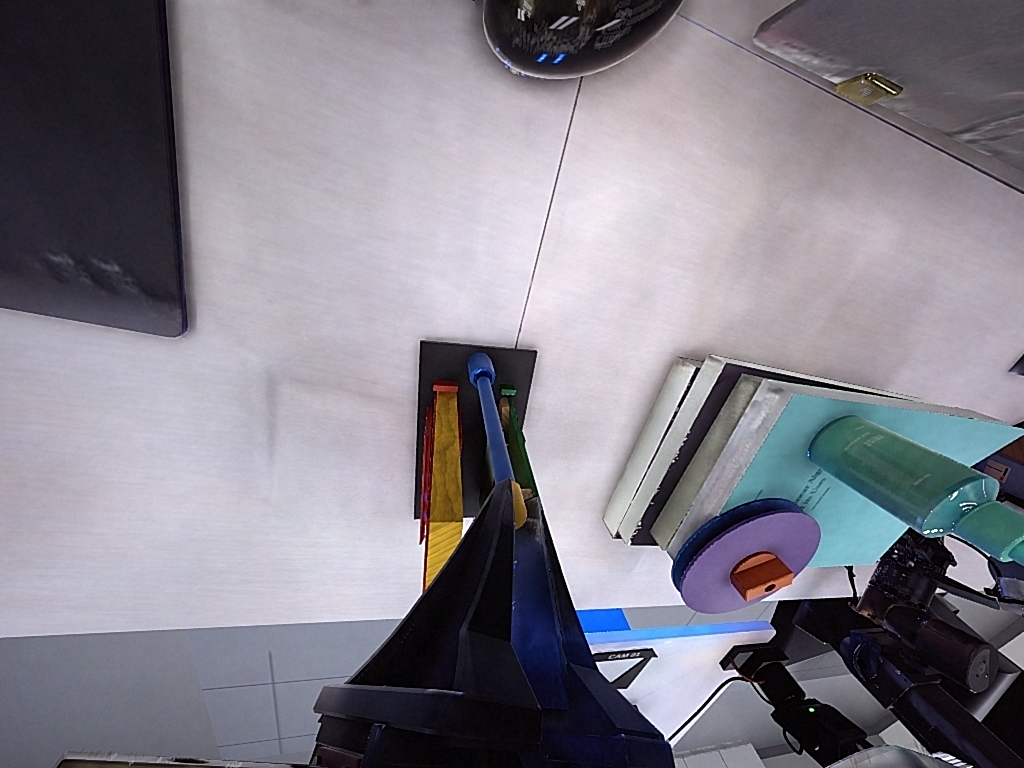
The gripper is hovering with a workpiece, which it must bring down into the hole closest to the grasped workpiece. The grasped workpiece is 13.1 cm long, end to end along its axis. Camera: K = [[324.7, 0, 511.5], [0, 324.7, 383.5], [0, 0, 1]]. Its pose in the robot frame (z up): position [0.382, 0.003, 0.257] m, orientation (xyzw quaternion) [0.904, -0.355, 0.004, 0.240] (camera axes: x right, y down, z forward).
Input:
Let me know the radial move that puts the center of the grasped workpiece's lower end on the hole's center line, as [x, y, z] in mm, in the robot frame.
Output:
[1.1, 1.4, 0.0]
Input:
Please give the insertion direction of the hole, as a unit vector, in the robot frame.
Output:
[0.00, 0.00, -1.00]
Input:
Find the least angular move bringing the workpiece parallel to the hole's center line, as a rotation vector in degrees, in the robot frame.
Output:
[-1, 1, 0]
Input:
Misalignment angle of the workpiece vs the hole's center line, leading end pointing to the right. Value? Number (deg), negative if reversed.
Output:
0
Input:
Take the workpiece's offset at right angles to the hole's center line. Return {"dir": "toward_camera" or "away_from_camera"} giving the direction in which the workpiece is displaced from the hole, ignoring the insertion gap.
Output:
{"dir": "away_from_camera"}
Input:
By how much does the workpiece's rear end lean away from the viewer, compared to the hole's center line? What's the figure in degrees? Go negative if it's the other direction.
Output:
1
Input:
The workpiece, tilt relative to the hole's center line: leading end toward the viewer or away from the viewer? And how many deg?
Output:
Toward, 1°
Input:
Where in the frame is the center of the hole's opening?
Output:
(482, 378)
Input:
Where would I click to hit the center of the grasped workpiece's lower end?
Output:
(483, 380)
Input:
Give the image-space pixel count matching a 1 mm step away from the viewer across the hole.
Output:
1.2
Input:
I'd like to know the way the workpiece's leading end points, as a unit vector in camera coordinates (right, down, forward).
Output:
[-0.17, -0.45, 0.88]
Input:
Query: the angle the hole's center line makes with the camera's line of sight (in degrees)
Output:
25°
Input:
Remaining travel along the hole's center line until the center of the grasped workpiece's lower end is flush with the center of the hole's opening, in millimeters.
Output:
0.3 mm
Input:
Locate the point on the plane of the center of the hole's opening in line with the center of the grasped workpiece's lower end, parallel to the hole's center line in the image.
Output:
(483, 380)
